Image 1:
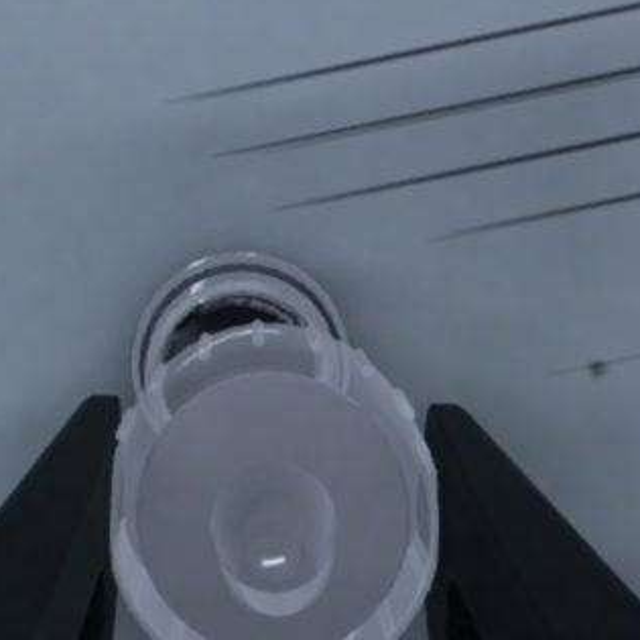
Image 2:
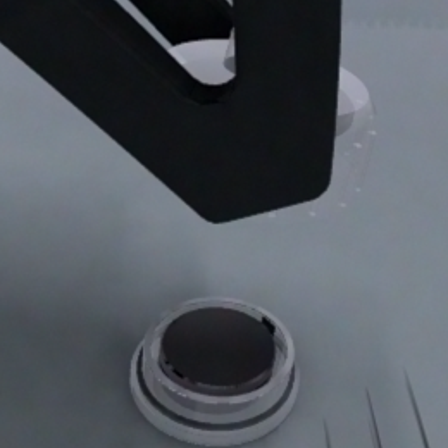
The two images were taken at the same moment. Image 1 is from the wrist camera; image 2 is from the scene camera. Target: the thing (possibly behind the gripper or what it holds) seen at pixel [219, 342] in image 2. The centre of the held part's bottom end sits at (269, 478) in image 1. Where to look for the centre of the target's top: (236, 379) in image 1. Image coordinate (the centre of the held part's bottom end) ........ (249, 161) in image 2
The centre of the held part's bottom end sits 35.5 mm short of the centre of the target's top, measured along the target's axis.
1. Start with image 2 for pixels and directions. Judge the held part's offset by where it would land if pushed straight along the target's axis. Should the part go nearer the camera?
No
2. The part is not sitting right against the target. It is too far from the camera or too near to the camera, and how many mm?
Too near to the camera, by 2.5 mm.
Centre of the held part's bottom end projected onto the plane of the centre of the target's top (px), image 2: (226, 353)
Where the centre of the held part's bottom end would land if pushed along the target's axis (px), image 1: (255, 366)
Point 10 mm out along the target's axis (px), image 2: (224, 296)
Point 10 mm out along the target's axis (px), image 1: (238, 406)
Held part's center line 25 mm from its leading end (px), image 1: (278, 583)
